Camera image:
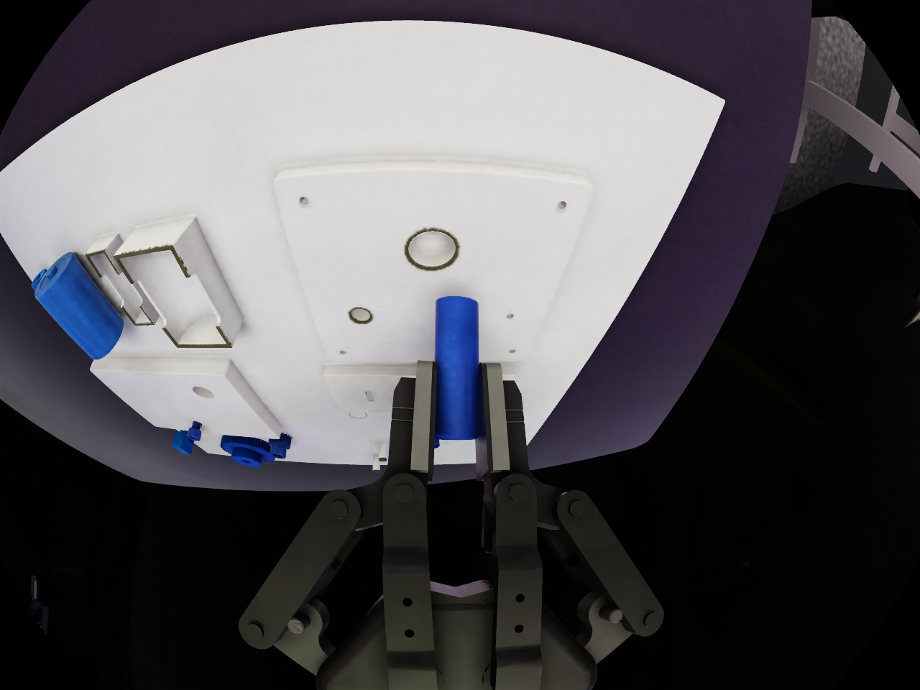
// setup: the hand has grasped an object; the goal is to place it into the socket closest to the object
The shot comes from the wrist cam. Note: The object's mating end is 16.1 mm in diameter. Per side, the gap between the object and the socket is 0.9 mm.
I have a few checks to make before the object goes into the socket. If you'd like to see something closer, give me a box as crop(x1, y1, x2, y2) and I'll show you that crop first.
crop(320, 210, 620, 510)
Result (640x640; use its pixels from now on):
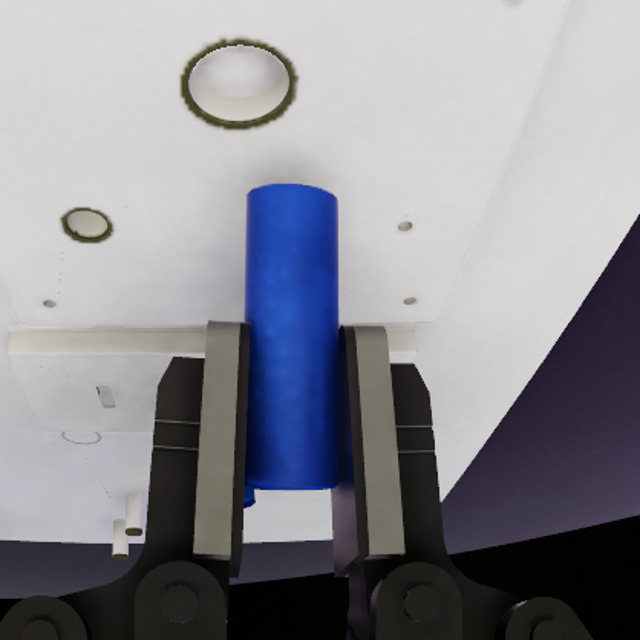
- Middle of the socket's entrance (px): [239, 86]
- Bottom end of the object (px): [292, 194]
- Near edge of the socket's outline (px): [235, 45]
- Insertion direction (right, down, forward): [-0.07, -0.81, 0.58]
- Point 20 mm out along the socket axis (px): [240, 165]
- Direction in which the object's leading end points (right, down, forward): [0.01, -0.98, 0.18]
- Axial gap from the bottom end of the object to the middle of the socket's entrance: 17.5 mm
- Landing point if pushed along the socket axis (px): [286, 127]
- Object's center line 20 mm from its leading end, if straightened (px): [300, 289]

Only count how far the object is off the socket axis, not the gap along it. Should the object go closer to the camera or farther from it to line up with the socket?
Closer

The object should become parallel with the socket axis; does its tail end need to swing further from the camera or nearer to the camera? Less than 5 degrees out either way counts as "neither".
Nearer

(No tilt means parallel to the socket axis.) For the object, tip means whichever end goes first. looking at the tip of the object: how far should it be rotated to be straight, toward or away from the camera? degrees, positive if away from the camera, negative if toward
+26°

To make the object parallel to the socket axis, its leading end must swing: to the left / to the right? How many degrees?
4 degrees left
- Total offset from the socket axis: 13.2 mm
